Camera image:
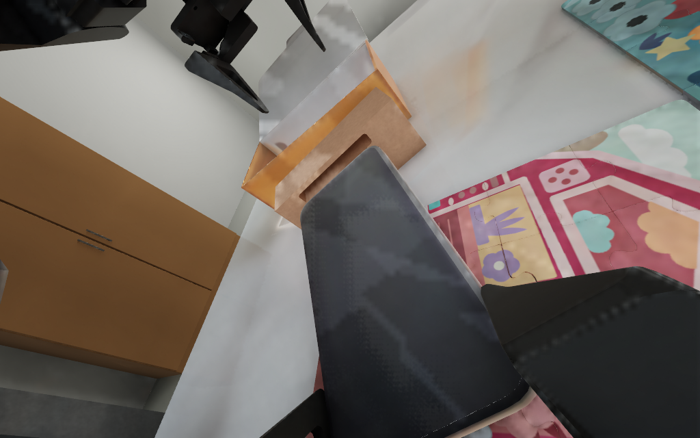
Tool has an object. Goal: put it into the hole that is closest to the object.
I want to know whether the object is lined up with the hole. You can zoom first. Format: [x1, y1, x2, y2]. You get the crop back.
[170, 28, 580, 438]
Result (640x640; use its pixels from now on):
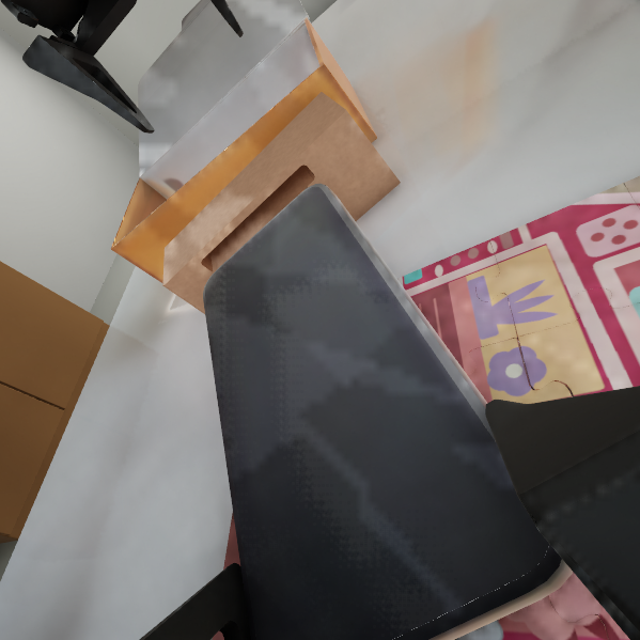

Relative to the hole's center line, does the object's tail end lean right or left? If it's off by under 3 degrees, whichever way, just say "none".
none

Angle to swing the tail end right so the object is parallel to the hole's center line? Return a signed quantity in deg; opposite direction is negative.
-0.8

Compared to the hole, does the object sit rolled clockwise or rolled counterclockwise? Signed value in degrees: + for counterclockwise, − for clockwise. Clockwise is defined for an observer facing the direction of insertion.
-0.1

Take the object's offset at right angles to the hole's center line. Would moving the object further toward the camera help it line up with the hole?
No

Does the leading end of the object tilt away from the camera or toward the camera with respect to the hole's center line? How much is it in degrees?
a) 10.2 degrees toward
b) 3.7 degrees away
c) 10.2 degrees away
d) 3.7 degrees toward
d
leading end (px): (262, 237)
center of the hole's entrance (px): (256, 221)
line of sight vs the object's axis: 32.7 degrees
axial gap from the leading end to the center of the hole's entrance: 33 mm
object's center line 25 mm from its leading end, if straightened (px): (271, 262)
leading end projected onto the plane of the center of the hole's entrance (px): (253, 210)
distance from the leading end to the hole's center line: 7 mm
